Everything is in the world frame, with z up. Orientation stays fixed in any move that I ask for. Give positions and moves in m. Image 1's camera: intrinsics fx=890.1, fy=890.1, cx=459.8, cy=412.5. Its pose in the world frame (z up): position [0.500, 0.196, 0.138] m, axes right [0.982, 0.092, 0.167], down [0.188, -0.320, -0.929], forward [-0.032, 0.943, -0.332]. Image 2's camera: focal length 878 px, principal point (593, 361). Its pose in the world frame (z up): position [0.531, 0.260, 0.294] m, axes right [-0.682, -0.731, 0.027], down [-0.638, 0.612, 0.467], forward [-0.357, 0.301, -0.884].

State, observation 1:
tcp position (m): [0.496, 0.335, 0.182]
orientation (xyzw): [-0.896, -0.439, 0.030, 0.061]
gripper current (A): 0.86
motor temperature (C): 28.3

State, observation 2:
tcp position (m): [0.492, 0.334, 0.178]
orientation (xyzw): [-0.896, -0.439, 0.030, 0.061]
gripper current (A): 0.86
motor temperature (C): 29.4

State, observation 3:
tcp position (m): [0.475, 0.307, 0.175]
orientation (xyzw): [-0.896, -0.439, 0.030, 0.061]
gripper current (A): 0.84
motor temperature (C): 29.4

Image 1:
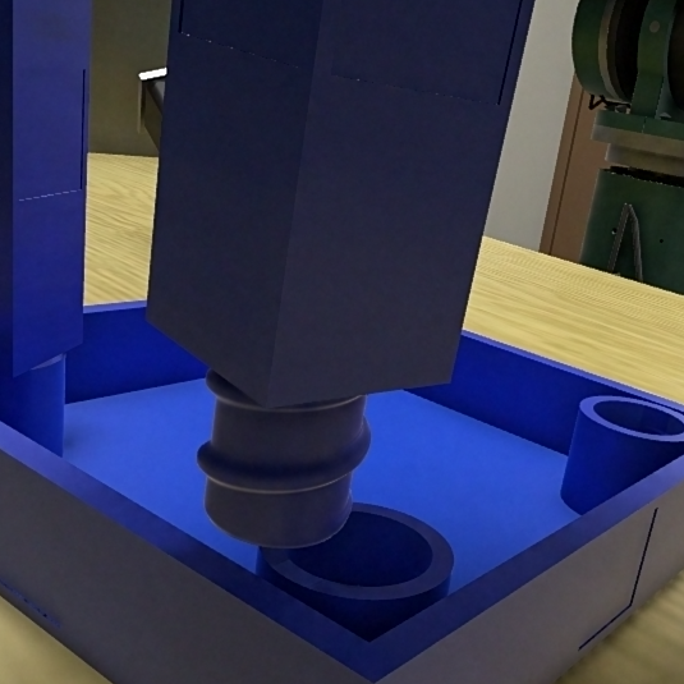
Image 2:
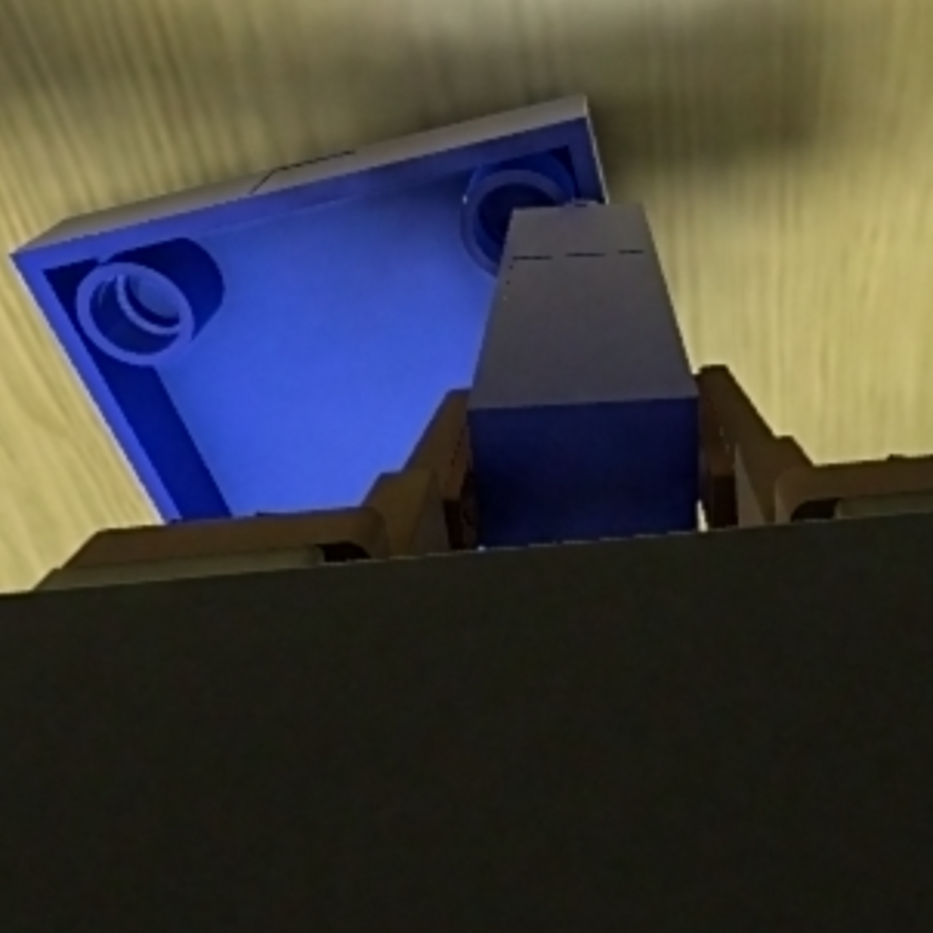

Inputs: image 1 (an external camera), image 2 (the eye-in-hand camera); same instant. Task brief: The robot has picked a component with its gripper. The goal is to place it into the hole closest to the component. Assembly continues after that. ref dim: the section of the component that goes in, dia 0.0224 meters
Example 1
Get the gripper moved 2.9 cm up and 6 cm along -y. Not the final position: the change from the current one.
[0.000, -0.060, 0.029]
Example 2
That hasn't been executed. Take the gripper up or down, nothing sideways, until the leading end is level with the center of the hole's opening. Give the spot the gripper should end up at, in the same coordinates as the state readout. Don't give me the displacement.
[0.475, 0.307, 0.165]
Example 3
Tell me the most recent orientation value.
[-0.896, -0.439, 0.030, 0.061]
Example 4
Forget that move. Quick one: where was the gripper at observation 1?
[0.496, 0.335, 0.182]
